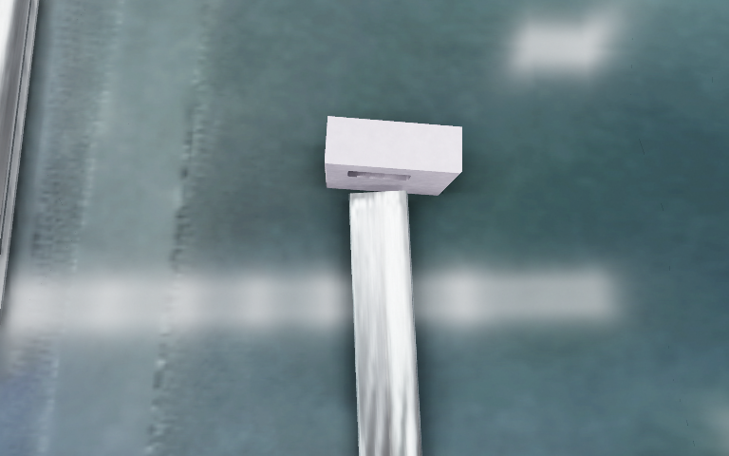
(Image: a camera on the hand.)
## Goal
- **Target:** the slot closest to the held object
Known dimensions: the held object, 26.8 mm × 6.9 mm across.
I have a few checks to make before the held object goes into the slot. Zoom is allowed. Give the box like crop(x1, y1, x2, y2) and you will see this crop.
crop(220, 136, 540, 456)
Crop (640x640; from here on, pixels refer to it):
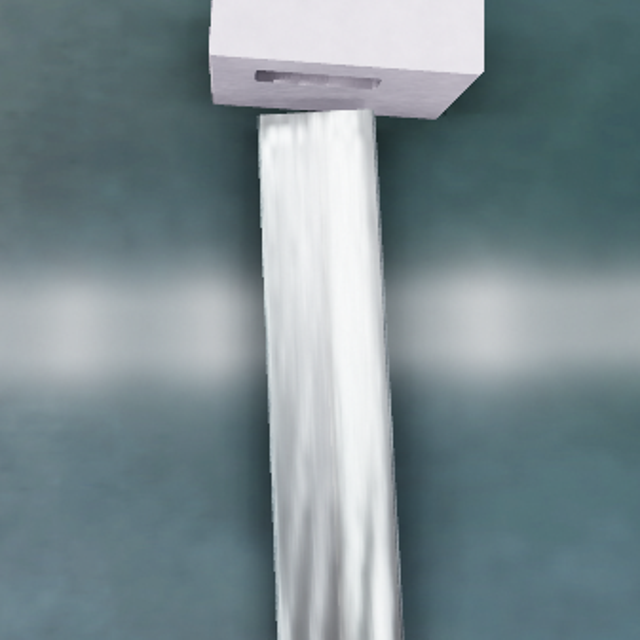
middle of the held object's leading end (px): (315, 115)
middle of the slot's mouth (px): (317, 80)
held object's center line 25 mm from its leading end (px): (321, 222)
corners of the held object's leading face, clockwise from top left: (257, 115), (374, 108), (373, 114), (260, 120)
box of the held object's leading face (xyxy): [257, 108, 374, 120]
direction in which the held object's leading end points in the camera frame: [-0.04, -0.99, 0.11]
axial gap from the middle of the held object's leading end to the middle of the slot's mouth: 5.8 mm
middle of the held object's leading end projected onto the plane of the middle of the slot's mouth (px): (317, 91)

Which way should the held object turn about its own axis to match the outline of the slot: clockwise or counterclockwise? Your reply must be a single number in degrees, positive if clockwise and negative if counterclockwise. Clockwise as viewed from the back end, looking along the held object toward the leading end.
8

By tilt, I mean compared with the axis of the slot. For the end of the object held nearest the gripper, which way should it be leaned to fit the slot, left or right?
left

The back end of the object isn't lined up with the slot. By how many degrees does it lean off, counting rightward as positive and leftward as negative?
+5°

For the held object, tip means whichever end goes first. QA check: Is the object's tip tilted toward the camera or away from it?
The tip is tilted 4° toward the camera.

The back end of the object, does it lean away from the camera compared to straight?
Yes

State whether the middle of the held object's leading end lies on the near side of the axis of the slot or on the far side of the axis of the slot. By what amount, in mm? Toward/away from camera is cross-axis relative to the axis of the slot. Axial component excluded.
8.0 mm to the far side
